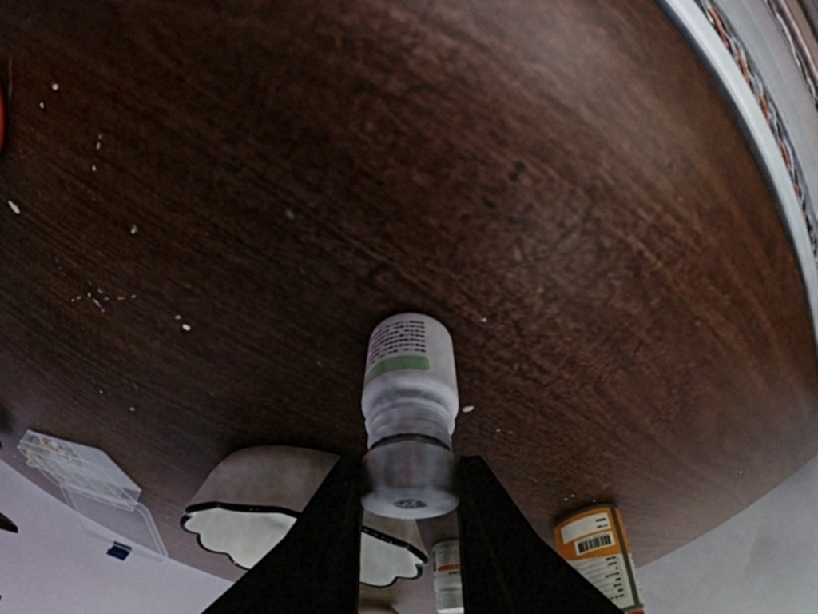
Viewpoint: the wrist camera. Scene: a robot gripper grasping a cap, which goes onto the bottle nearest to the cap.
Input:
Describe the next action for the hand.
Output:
Tilt the cap's back end 5 degrees towards the camera, pivoting on its leading end. Then slide it straight on.
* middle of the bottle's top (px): [409, 458]
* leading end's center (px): [410, 464]
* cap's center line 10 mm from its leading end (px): [410, 498]
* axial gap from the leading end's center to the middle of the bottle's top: 2.0 mm
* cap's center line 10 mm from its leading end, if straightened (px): [409, 497]
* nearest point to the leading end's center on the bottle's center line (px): [409, 464]
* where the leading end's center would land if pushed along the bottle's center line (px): [410, 457]
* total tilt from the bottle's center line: 5 degrees
